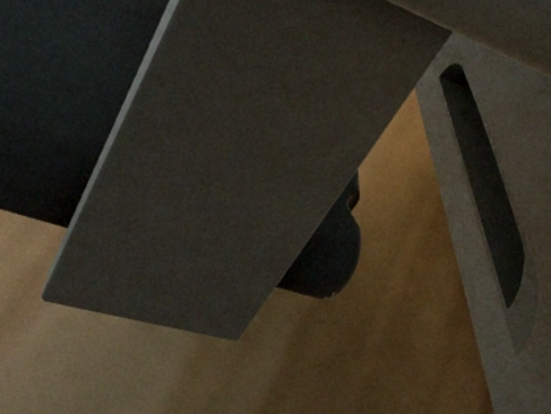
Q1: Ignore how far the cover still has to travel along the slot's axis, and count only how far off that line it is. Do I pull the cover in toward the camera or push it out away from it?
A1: Pull it in toward the camera, 3.4 mm.
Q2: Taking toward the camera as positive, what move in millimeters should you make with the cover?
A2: 3.4 mm
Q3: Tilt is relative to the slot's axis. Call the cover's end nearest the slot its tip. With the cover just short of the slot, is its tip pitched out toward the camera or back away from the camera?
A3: Back away from the camera
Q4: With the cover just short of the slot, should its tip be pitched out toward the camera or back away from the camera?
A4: Out toward the camera
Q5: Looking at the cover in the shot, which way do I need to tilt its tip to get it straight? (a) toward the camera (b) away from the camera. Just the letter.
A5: a
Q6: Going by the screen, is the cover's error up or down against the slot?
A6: The error is down on the screen.
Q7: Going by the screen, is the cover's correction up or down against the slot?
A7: The correction is up on the screen.
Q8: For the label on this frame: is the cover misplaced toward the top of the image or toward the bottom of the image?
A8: Bottom
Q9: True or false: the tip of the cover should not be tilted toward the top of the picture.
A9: False
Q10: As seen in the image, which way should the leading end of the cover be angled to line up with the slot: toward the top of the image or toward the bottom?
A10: top
